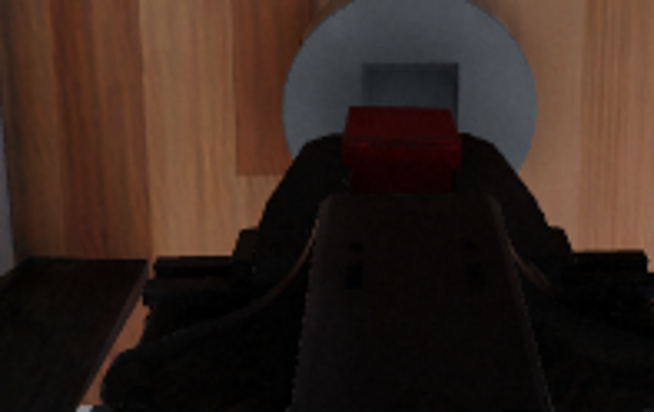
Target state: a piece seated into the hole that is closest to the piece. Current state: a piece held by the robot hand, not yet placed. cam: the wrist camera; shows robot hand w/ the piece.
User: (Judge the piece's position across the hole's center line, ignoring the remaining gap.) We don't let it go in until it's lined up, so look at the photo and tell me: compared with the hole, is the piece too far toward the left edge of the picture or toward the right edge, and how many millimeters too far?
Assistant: Toward the left edge, 4 mm
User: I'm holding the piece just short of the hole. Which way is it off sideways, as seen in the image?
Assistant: Left.
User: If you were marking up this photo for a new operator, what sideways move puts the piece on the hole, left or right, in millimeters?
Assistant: Right, 4 mm
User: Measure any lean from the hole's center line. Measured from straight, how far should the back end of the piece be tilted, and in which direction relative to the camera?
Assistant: 8°, away from the camera
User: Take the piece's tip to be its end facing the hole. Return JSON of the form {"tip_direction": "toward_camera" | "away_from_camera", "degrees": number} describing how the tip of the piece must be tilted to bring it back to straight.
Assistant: {"tip_direction": "toward_camera", "degrees": 8}
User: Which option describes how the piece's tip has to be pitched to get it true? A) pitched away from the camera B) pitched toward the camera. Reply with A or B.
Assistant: B
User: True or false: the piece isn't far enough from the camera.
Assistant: False
